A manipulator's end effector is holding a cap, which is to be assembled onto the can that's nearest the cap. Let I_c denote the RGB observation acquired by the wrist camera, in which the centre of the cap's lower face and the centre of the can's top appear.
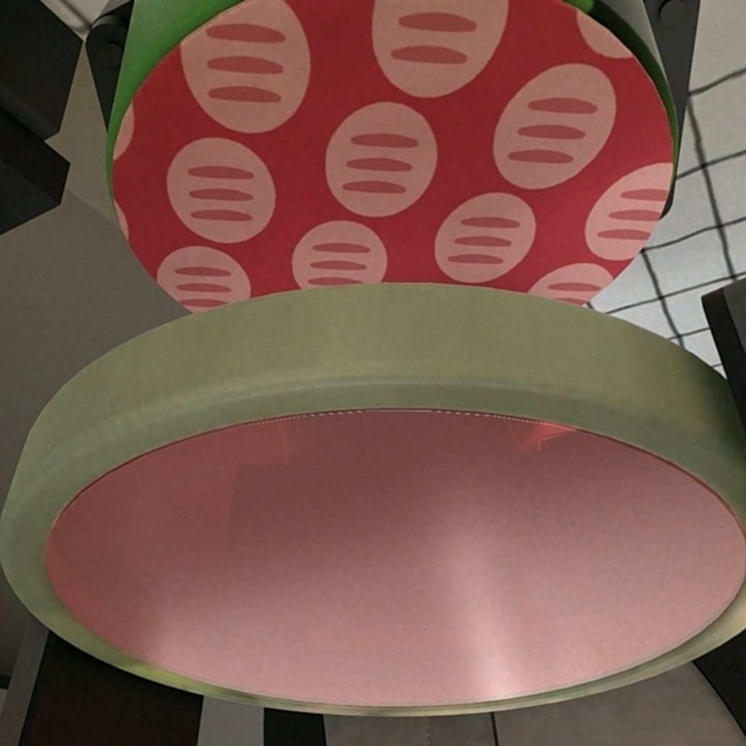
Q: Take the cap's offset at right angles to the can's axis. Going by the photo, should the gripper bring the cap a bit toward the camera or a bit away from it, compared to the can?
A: A bit toward the camera, 2.8 mm.
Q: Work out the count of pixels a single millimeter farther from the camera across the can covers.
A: 5.5
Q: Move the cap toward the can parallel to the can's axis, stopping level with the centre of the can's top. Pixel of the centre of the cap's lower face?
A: [382, 239]
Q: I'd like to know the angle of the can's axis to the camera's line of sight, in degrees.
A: 49 degrees
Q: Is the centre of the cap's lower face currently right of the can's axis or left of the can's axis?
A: Left
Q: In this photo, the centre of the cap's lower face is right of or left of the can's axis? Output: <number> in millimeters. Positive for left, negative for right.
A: 1.0
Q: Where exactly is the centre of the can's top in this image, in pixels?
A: [390, 224]
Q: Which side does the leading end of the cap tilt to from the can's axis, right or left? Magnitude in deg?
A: Right, 1 degree
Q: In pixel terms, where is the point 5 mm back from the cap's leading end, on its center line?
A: [391, 577]
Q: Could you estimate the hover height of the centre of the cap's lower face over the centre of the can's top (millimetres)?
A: 38.0 mm
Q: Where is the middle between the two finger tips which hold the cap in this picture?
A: [386, 479]
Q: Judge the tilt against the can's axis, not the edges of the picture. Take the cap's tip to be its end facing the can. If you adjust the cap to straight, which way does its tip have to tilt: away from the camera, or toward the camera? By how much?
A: Toward the camera, 8 degrees
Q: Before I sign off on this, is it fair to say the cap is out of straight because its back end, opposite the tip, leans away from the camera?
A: No
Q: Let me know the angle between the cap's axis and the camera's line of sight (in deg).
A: 62 degrees
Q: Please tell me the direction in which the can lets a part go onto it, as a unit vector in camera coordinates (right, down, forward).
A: [-0.02, -0.86, 0.51]
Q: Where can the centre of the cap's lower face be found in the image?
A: [391, 530]
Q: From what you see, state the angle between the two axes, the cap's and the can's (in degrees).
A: 8 degrees
